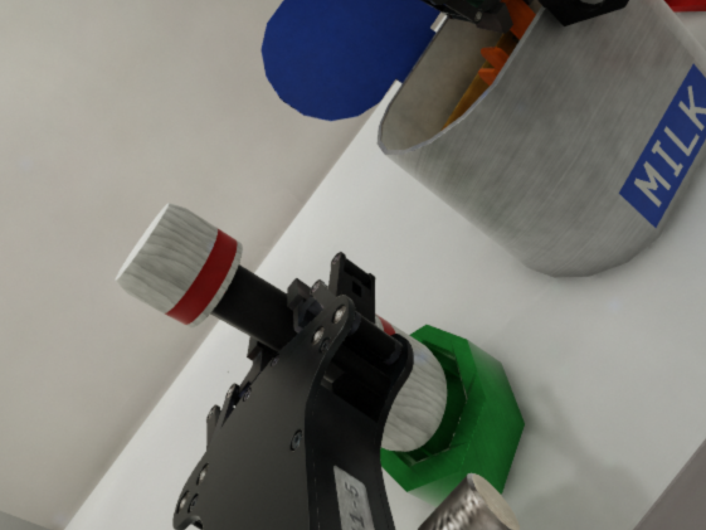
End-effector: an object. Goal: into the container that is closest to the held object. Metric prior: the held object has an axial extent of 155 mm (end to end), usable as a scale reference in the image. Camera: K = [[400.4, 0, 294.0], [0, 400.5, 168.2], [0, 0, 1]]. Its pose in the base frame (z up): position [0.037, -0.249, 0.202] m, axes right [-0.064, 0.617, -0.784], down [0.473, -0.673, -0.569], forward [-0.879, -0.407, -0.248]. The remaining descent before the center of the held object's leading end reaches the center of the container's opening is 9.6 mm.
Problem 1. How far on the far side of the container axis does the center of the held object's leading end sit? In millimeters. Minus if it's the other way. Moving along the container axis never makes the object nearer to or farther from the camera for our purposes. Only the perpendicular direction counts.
-4
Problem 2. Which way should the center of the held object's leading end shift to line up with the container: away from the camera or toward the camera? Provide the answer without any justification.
Away
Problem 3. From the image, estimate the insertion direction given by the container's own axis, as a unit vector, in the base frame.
[0.00, 0.00, -1.00]
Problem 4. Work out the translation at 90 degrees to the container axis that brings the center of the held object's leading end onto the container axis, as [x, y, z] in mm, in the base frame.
[-4.5, -1.7, 0.0]
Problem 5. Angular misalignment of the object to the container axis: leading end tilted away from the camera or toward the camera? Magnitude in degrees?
Away, 1°
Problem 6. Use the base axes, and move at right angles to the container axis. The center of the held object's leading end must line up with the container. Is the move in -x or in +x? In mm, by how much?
-x, 4 mm
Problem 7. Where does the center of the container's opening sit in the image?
(417, 397)
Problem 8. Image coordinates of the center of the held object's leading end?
(408, 396)
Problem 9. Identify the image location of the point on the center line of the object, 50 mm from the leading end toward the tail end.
(335, 353)
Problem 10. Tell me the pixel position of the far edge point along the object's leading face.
(380, 379)
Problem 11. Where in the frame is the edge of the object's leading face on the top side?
(426, 350)
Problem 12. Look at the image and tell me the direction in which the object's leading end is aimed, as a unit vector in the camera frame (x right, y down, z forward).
[0.78, 0.57, 0.27]
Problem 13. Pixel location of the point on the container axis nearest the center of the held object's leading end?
(404, 389)
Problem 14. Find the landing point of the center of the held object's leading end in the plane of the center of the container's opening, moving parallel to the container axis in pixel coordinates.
(421, 404)
